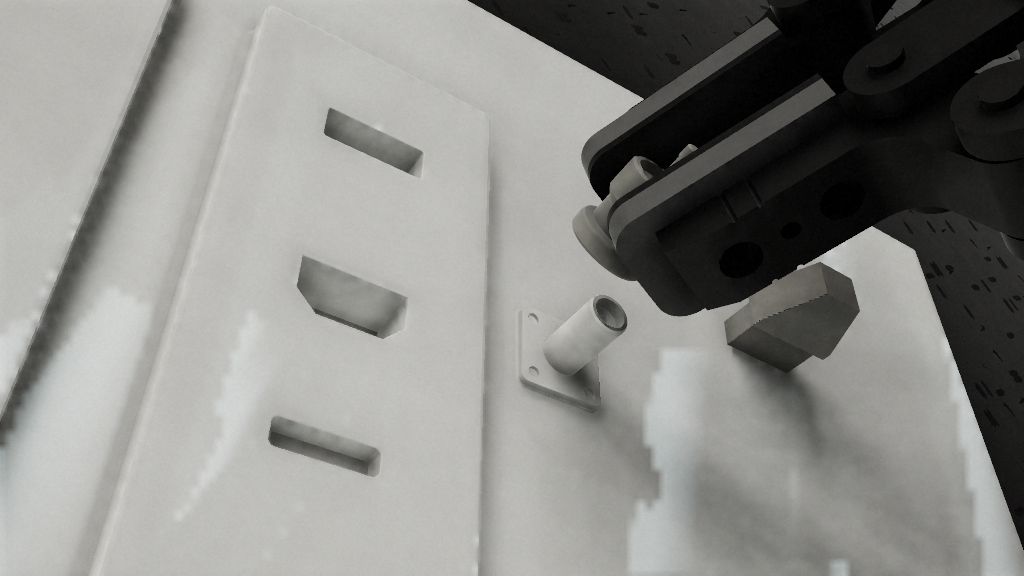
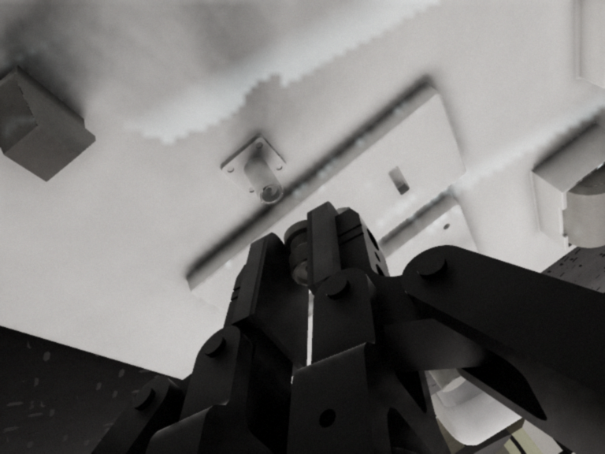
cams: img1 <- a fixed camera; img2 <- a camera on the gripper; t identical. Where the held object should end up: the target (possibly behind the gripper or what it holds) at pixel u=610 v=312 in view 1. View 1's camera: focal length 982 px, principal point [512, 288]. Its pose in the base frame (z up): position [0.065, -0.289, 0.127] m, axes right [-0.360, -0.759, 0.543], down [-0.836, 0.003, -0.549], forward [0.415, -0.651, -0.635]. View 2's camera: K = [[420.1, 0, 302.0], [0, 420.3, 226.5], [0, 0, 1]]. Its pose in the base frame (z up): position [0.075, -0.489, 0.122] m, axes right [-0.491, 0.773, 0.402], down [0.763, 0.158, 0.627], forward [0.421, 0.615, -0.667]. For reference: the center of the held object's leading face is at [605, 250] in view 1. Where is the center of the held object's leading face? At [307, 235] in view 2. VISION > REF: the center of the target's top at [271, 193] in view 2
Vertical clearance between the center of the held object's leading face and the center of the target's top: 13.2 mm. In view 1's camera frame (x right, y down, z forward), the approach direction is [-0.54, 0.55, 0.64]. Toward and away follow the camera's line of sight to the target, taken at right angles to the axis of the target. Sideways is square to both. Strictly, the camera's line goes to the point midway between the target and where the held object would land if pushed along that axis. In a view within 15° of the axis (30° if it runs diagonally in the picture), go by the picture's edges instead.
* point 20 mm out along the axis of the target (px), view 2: [296, 234]
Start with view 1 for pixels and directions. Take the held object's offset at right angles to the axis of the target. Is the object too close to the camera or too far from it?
Too close
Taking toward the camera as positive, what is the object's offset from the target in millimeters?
7 mm
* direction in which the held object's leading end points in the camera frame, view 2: [-0.14, -0.71, 0.69]
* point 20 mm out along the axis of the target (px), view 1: [683, 248]
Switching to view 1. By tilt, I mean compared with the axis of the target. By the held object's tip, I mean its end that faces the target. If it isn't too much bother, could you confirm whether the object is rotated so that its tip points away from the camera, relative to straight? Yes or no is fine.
No
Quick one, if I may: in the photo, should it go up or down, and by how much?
Down, 8 mm
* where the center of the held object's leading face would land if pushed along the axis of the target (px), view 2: [290, 210]
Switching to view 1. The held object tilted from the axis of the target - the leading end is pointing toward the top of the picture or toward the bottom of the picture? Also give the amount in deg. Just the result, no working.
3 degrees down
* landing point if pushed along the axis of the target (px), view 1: [559, 293]
